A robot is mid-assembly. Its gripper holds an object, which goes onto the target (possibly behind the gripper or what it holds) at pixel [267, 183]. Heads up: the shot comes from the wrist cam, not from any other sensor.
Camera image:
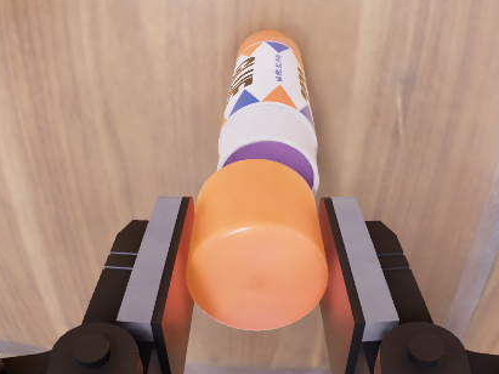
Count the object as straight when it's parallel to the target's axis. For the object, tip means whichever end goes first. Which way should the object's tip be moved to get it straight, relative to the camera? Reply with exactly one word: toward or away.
toward
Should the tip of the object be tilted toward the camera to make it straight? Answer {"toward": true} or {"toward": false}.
{"toward": true}
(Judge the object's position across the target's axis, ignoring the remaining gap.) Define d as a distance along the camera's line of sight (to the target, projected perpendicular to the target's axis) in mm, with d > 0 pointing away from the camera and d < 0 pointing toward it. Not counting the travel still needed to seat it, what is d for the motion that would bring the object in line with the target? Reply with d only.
-2.3
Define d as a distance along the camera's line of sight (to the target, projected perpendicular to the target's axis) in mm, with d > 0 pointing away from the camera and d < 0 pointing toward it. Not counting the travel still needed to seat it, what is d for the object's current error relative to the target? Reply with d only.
2.3
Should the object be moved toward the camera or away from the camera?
toward the camera
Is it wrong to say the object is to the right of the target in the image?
Yes
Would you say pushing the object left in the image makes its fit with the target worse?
Yes
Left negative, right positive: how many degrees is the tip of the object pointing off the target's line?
-2°
